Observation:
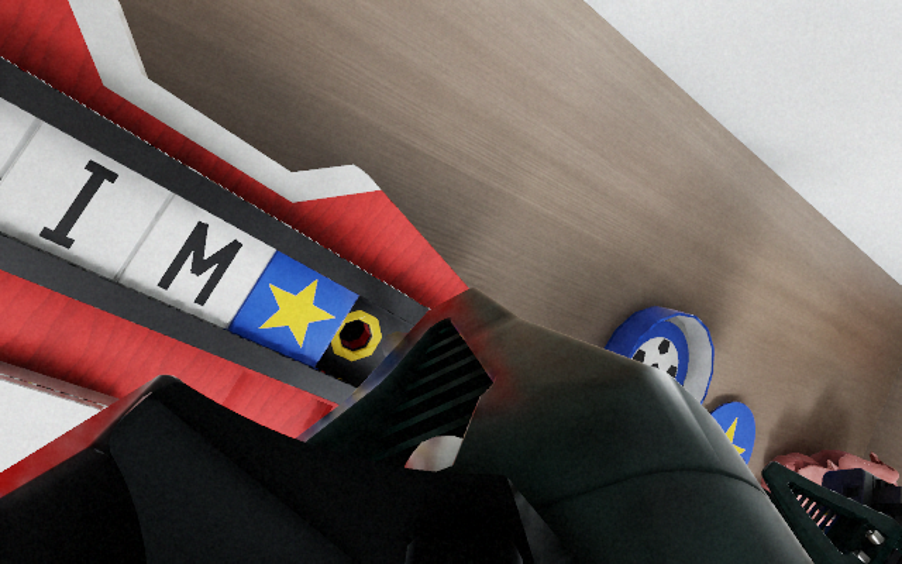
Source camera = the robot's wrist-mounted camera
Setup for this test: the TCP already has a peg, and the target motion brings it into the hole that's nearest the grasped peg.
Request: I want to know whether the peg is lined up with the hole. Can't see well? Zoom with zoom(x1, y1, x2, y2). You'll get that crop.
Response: zoom(300, 240, 450, 390)
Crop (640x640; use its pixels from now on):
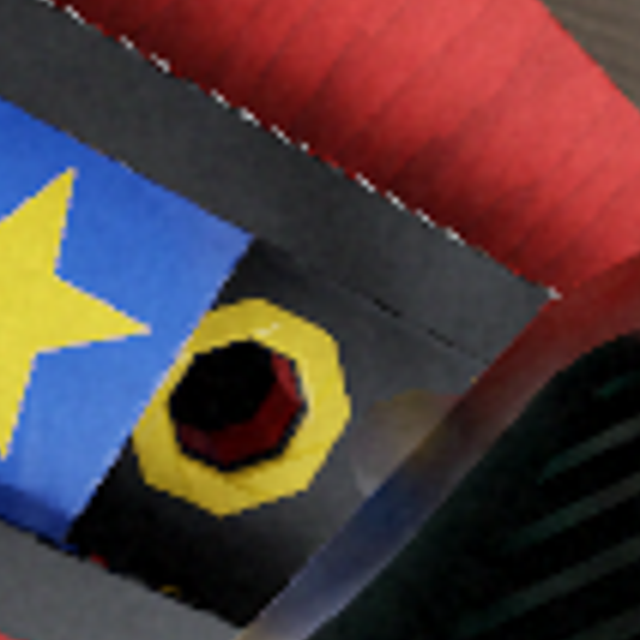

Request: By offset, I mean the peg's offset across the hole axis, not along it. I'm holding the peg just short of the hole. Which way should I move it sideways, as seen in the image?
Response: Left.

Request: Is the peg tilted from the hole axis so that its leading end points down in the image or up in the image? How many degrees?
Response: Hard to tell from this view: probably between 7° down and 43° down. I'd look again from closer, or from another side.

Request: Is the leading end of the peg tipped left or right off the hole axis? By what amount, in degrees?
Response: Unclear from this view: probably between 28° left and 8° right. I'd look again from closer, or from another side.

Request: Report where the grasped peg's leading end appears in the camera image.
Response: (392, 448)

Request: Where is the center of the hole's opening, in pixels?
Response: (240, 407)

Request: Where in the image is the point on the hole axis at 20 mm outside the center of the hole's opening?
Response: (298, 487)

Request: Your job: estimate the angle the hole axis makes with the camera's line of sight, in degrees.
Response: 22°

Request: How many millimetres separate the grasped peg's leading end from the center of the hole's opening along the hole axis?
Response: 12 mm

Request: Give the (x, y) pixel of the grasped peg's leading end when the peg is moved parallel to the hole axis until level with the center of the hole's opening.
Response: (351, 403)
